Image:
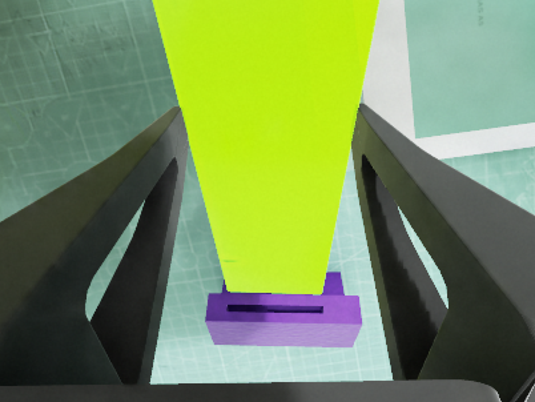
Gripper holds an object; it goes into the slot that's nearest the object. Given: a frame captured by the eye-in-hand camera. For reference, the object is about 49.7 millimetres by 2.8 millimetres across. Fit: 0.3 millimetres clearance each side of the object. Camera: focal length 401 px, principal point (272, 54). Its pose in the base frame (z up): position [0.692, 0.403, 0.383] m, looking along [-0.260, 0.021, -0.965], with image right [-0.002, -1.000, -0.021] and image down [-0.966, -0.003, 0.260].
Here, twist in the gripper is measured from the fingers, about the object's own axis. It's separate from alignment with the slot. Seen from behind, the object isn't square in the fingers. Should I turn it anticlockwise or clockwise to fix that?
anticlockwise

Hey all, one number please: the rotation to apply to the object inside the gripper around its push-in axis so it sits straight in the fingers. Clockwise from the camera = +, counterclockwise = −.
-2.5°

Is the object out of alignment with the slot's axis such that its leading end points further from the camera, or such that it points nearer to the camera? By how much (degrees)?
0.8 degrees further

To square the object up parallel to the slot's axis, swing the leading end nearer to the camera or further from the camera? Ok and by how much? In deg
0.8 degrees nearer

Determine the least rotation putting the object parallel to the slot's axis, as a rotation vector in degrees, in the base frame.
[0, 1, 0]

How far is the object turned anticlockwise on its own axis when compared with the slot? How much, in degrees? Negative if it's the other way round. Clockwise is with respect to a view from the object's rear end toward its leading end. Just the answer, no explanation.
-0.8

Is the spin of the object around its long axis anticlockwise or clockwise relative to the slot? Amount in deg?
0.8 degrees clockwise

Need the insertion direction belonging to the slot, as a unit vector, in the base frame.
[-0.90, 0.00, -0.44]

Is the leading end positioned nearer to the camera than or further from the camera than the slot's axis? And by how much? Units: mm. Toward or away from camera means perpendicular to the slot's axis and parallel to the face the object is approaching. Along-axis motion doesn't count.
7.4 mm further

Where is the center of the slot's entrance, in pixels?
(275, 308)

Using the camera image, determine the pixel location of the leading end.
(274, 290)

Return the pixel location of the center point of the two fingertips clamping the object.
(269, 120)

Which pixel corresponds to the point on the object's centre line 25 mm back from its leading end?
(274, 272)

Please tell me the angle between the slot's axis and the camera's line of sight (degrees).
16.4

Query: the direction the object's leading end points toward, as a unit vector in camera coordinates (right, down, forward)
[0.01, 0.74, 0.67]

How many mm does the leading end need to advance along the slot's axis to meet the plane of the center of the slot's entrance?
3.9 mm

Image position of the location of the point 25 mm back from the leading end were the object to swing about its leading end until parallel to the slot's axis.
(274, 271)
